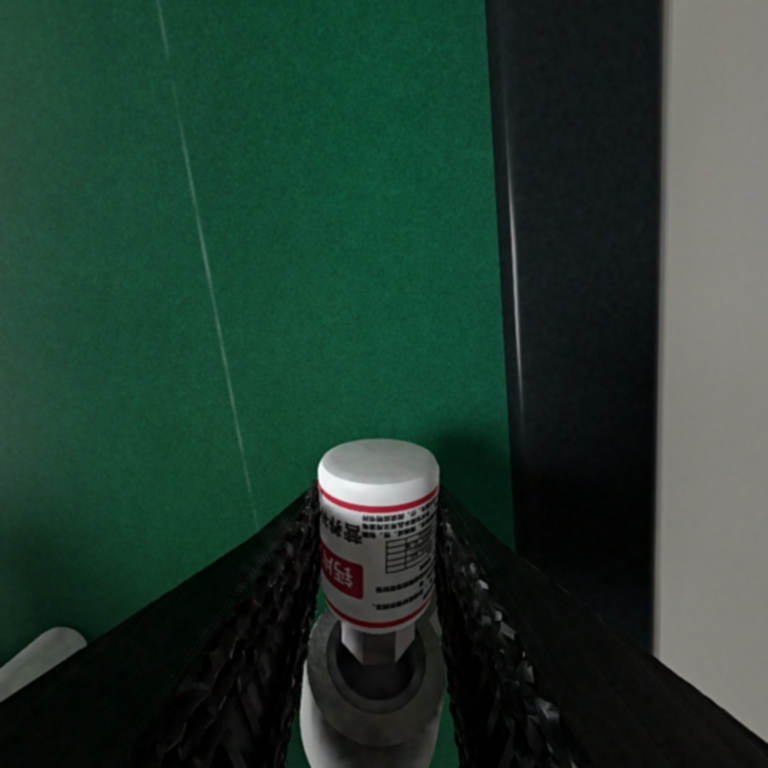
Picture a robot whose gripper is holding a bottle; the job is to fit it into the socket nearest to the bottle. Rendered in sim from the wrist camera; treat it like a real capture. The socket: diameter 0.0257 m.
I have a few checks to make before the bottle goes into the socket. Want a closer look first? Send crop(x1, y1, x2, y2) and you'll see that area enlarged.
crop(130, 300, 580, 750)
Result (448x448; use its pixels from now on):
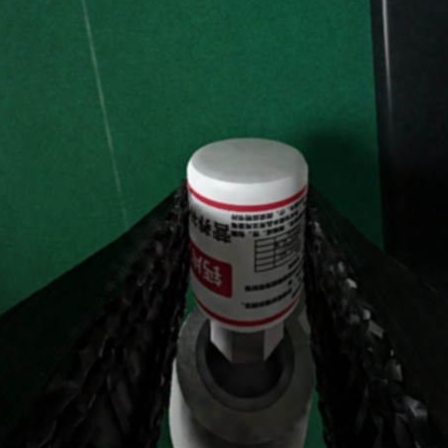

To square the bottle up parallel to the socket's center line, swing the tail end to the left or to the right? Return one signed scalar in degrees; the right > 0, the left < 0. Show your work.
Leading end at [246, 323]
50 mm back along its center line: [247, 181]
If it were straight, that would be at [264, 183]
The difference has a component of 17.0 px to the left
At about 3.24 px/mm, that's 17.0 / 3.24 = 5.2 mm
Its tail end leans asin(5.2 / 50) = 6° that way, so its leading end points to the right
So: 6

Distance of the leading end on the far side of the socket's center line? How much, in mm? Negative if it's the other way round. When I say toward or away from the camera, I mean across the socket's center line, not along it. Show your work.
Leading end at [246, 323], socket at [245, 346]
Gap along the axis ≈ 3.3 mm
Pushed straight in, it lands at [245, 332]
Its miss has a component of 14.4 px further from the camera
Scale that way ≈ 3.24 px/mm
Offset = 14.4 / 3.24 = 4.4 mm
So: 4.4
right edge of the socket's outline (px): [285, 355]
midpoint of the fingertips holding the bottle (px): [248, 194]
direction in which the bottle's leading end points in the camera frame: [-0.01, 0.99, 0.13]
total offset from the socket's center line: 4.5 mm
